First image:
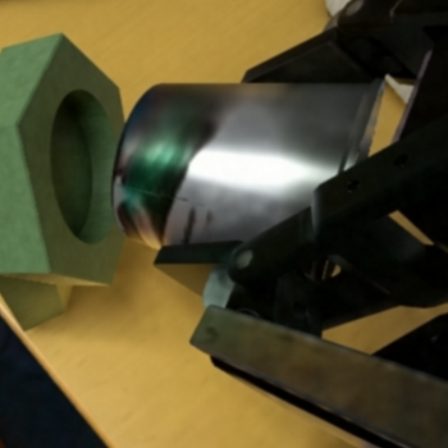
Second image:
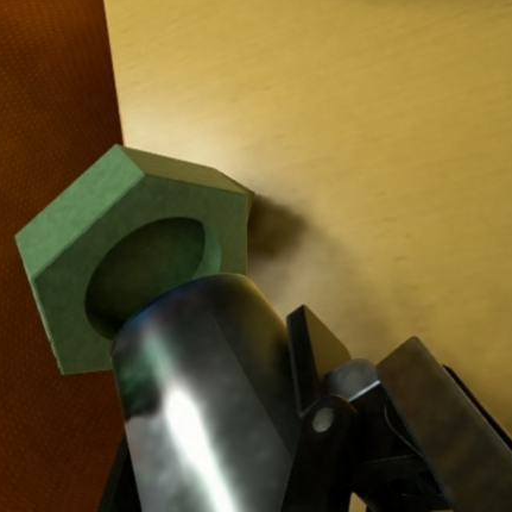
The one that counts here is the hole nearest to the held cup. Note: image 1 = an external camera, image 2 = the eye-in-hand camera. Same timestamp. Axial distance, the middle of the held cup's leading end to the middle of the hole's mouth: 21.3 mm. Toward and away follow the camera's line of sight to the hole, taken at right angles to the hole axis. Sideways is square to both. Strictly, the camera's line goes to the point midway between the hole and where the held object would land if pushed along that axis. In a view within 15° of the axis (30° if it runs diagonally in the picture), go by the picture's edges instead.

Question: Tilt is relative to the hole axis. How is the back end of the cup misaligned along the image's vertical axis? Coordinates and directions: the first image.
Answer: Tilted down
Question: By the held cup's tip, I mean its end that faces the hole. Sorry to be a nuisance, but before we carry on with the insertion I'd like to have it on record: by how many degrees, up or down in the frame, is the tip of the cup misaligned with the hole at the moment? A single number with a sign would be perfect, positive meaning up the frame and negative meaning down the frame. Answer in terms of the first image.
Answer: +16°
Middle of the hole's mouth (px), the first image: (89, 167)
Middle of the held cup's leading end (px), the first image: (144, 162)
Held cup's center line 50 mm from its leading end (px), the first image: (298, 192)
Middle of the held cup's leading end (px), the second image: (184, 320)
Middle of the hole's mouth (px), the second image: (158, 282)
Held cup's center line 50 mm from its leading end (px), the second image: (257, 477)
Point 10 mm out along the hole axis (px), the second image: (170, 298)
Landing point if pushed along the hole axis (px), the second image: (157, 282)
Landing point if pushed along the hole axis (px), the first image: (89, 168)
